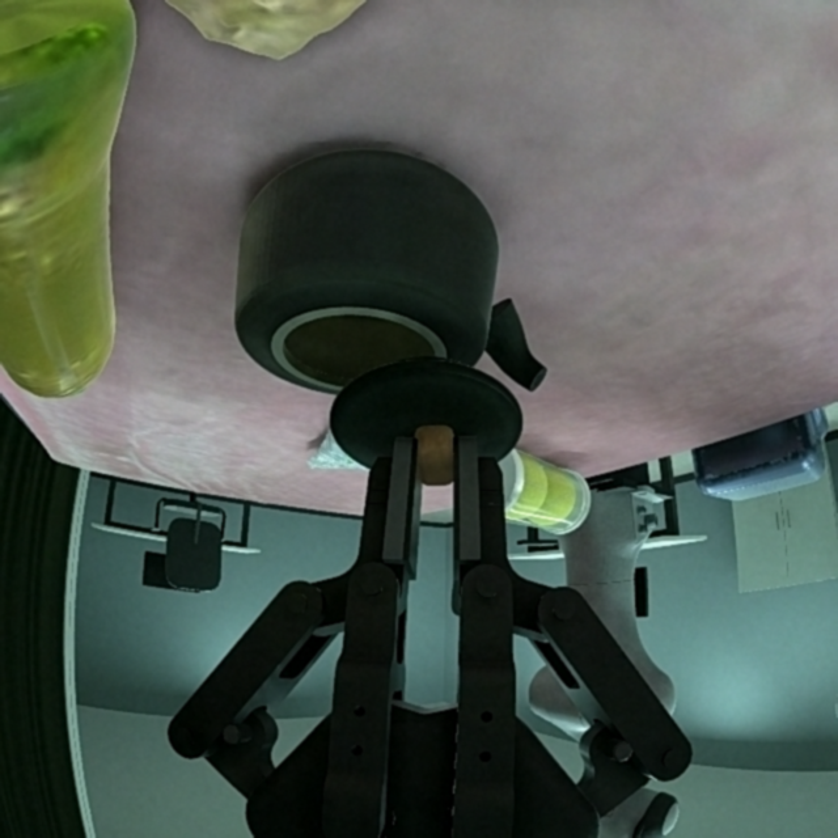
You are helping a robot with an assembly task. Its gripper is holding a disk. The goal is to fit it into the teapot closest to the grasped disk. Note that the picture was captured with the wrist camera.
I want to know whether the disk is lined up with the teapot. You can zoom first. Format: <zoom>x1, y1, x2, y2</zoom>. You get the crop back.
<zoom>190, 190, 600, 600</zoom>
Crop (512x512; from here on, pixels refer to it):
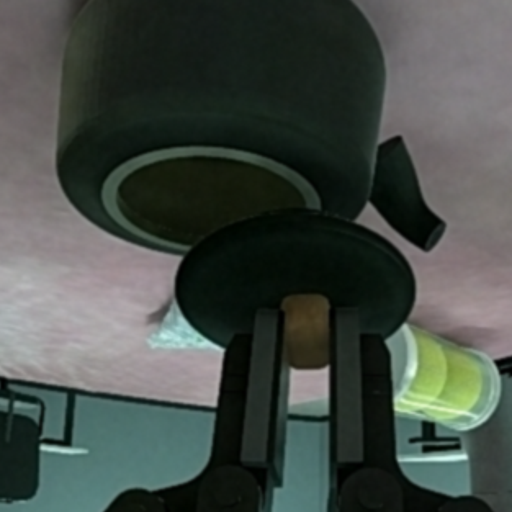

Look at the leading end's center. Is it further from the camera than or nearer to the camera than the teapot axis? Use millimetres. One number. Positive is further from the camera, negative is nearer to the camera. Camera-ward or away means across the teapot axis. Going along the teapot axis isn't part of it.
4.0

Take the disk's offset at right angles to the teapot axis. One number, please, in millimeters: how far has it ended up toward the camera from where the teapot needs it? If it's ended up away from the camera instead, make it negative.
-4.0 mm

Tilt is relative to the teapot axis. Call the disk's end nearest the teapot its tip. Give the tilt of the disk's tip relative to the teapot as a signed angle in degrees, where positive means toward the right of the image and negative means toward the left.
+2°

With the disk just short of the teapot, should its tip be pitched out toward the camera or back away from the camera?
Out toward the camera

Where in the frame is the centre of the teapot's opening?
[210, 210]

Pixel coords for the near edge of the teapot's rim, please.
[205, 156]

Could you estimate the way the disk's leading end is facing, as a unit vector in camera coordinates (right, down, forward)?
[0.02, -0.80, 0.61]

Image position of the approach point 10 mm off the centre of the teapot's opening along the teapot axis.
[207, 244]

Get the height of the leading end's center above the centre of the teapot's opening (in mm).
12.7

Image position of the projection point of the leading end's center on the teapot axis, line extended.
[206, 254]

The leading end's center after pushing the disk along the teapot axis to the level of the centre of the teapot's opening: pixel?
[296, 220]
